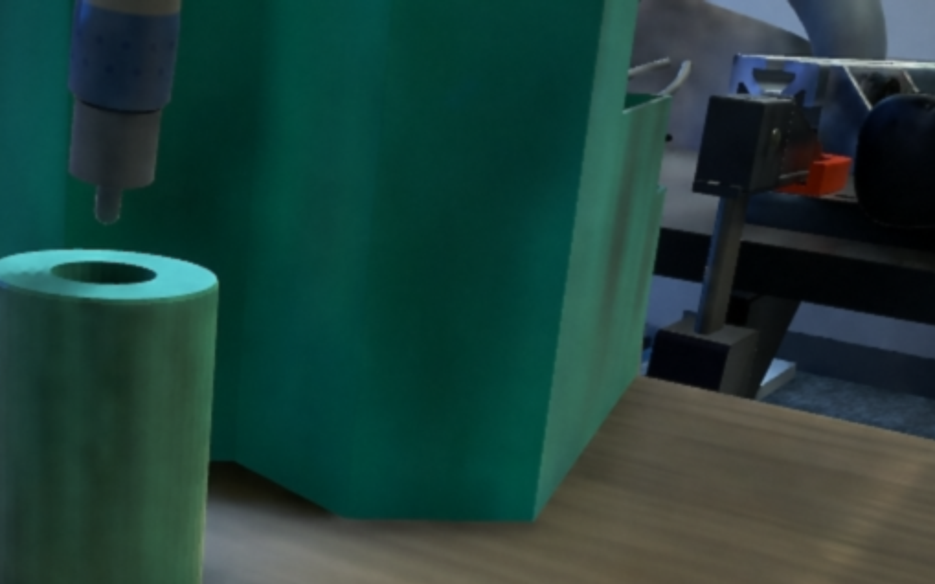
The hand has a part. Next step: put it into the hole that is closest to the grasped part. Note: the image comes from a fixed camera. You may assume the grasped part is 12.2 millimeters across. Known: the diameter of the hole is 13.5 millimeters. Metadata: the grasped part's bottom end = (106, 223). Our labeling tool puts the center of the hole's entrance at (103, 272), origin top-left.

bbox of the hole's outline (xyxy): [50, 261, 157, 284]
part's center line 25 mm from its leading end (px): (127, 20)
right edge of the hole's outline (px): (157, 274)
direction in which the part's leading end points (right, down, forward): [-0.16, 0.87, 0.47]
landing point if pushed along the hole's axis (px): (104, 275)
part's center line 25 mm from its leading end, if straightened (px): (112, 13)
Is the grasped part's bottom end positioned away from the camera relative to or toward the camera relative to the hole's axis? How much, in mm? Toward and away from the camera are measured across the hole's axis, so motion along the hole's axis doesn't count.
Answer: toward, 2 mm
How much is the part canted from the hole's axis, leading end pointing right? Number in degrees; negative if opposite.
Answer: -3.8
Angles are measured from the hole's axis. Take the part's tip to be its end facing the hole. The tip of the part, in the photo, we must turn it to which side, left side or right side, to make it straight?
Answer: right
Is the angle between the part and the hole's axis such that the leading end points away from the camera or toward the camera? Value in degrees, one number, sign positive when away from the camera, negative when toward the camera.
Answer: +10.2
